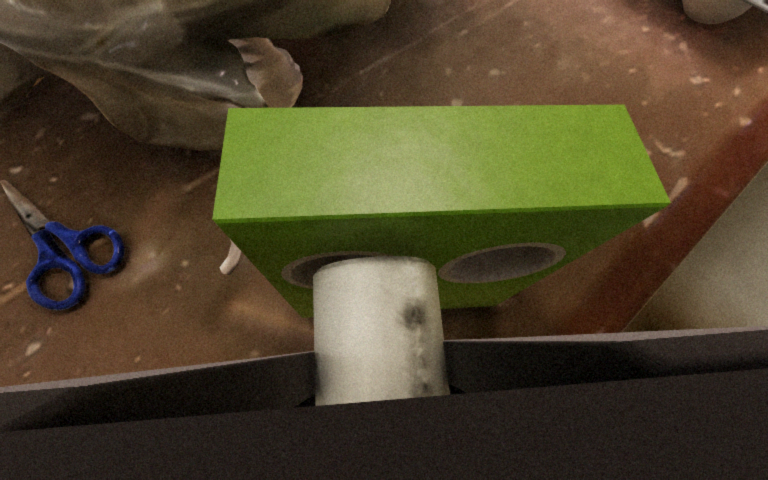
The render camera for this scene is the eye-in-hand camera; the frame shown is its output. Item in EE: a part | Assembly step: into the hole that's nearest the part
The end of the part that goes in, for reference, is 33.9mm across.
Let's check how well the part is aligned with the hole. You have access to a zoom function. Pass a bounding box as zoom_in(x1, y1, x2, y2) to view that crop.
zoom_in(220, 70, 540, 390)
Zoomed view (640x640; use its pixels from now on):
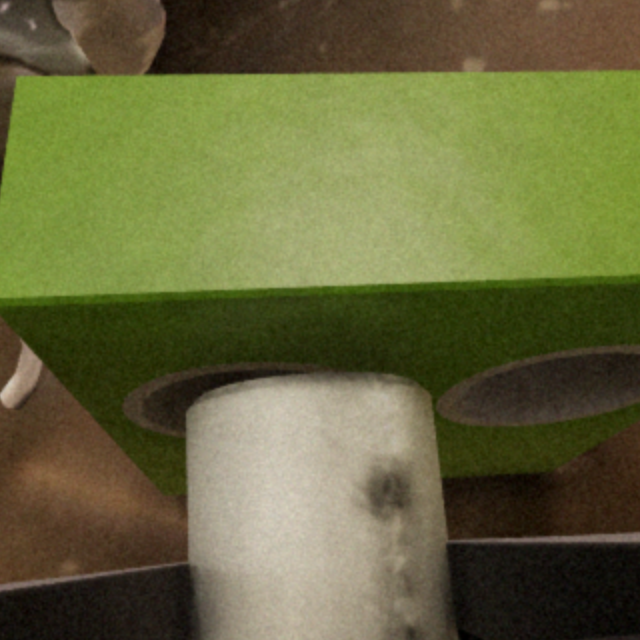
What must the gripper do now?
Swing the part's tail end 8° nearer to the camera, pivoting on its leading end. Shift the part 8 mm to the left and 14 mm further from the camera. Then guide it straight in.
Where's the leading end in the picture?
[308, 397]
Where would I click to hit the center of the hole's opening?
[254, 408]
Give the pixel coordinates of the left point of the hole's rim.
[143, 414]
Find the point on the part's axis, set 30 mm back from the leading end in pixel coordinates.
[324, 626]
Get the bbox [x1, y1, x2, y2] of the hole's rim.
[142, 369, 361, 437]
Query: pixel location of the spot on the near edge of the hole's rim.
[247, 369]
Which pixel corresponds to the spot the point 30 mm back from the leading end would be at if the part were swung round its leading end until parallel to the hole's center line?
[323, 628]
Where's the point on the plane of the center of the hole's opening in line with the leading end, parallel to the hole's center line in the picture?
[307, 376]
